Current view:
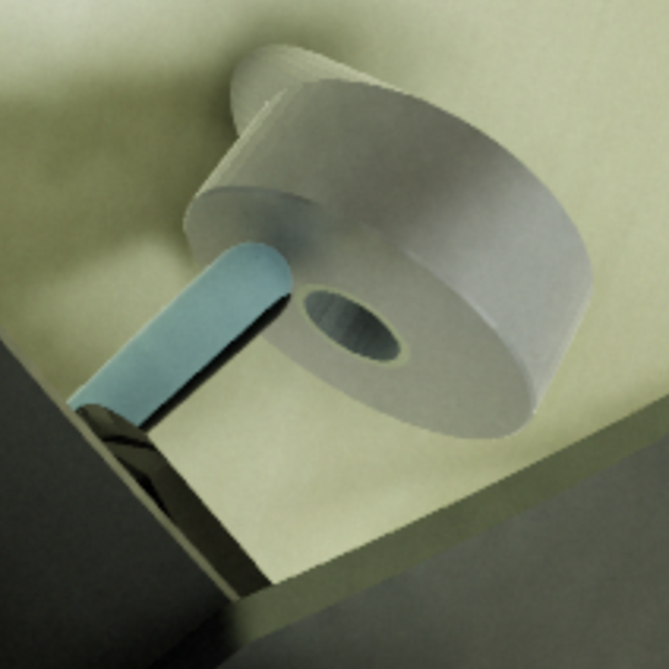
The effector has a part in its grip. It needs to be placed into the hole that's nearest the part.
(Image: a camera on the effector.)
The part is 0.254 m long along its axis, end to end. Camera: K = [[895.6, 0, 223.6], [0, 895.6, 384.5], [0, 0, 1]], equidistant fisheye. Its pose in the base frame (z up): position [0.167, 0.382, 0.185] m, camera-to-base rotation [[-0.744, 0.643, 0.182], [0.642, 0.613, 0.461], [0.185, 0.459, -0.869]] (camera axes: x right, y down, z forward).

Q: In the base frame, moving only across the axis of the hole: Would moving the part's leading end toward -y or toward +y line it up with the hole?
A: +y

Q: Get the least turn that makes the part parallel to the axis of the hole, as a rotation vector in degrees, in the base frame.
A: [-6, -5, 11]

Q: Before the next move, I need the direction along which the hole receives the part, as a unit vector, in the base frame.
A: [-0.88, -0.03, -0.48]

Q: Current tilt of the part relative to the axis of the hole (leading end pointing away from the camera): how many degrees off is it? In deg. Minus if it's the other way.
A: 2

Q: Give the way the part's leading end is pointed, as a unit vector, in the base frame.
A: [-0.90, 0.18, -0.40]

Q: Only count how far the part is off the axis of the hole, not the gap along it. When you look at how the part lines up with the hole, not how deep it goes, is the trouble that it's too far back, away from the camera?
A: No

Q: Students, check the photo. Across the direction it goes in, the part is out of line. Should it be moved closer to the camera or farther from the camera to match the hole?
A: Farther

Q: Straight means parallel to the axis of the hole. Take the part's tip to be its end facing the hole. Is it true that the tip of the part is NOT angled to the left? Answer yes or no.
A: yes

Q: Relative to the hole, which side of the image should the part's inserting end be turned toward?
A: Left

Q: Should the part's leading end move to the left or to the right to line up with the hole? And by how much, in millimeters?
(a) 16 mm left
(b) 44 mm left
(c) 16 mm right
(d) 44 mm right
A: c

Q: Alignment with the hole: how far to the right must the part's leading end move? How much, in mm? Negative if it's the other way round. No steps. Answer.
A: 16
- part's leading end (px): [279, 258]
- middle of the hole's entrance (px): [350, 327]
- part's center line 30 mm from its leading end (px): [139, 381]
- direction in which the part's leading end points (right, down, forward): [0.71, -0.65, 0.27]
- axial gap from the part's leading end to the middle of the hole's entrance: 1 mm
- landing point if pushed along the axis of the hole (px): [282, 253]
